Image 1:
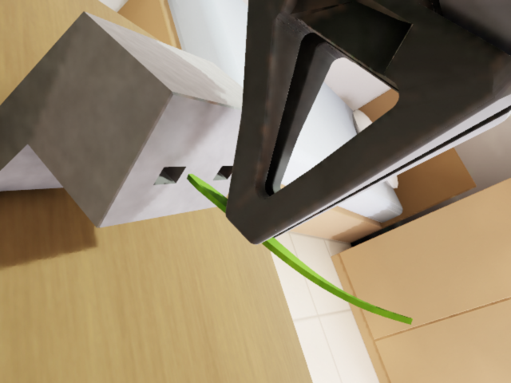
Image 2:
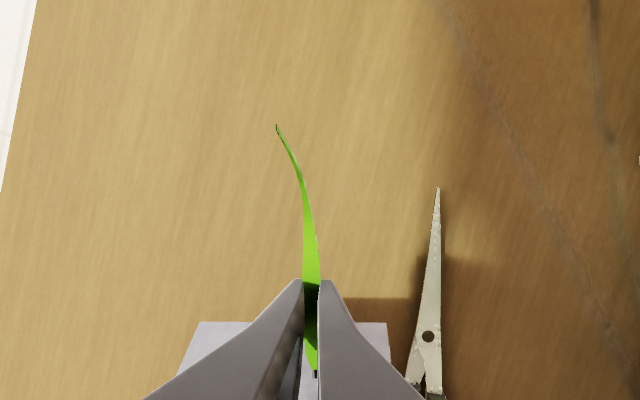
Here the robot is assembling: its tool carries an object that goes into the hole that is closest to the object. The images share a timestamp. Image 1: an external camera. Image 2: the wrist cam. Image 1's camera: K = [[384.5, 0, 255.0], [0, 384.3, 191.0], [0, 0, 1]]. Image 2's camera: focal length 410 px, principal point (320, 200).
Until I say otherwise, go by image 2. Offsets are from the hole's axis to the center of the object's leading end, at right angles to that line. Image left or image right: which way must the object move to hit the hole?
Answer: Image right
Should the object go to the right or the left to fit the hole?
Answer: It should go to the right.
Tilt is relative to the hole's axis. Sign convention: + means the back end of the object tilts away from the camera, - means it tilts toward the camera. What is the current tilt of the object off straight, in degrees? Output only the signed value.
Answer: -7
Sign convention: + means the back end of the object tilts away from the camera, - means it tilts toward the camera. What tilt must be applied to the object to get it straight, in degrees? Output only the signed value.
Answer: +7
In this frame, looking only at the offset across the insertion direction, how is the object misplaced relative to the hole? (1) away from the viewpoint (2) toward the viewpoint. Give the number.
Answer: 2
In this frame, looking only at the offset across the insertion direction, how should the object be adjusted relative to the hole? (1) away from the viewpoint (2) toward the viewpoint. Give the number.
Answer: 1
